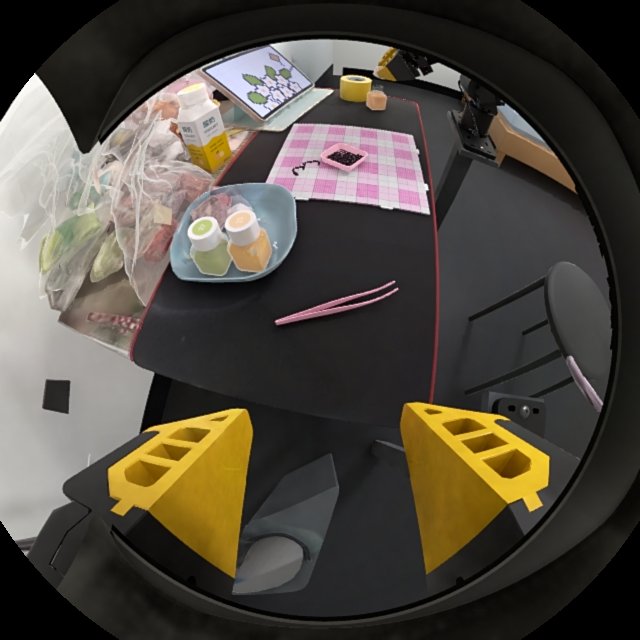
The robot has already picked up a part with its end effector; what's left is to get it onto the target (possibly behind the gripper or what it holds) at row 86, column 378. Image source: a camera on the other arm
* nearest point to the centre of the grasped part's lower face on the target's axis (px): (379, 75)
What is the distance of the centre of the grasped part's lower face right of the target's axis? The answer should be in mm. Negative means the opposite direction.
+1.8
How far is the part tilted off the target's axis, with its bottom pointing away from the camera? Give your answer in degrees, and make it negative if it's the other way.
+7.8
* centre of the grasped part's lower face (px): (380, 76)
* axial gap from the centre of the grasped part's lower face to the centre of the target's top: 26.5 mm
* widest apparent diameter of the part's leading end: 15 px
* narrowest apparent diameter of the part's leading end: 5 px
